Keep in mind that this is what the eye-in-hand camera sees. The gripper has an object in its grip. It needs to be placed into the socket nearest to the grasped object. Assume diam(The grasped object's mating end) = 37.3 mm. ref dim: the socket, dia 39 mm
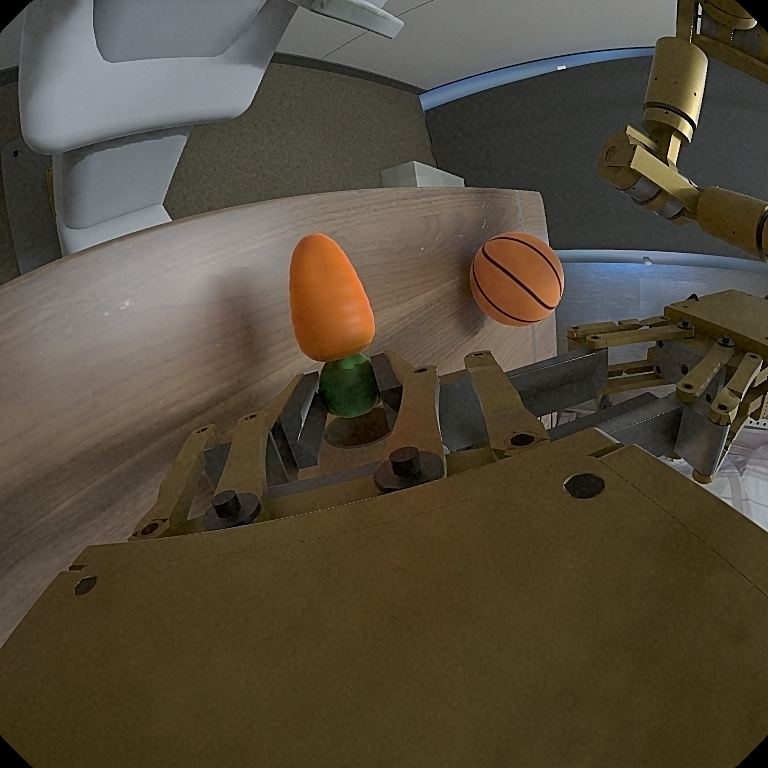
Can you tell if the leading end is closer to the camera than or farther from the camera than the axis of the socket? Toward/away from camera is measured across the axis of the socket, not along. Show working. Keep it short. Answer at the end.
Leading end at [358, 414], socket at [361, 425]
Gap along the axis ≈ 11.1 mm
Pushed straight in, it lands at [363, 431]
Its miss has a component of 6.9 px closer to the camera
Scale that way ≈ 0.92 px/mm
Offset = 6.9 / 0.92 = 7.5 mm
So: Closer
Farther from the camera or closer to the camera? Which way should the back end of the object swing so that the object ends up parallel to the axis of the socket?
Closer
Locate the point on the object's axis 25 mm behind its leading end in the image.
[345, 367]
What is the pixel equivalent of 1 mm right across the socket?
1.8
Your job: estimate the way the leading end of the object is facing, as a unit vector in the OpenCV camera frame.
[0.24, 0.95, 0.18]
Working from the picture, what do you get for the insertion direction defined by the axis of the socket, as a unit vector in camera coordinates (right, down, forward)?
[0.21, 0.89, 0.40]
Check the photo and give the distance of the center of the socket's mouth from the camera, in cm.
19.7 cm
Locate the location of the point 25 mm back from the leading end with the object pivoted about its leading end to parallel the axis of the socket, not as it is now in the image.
[345, 370]
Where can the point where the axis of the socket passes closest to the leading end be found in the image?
[357, 407]
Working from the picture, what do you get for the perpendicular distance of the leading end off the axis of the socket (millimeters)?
7.4
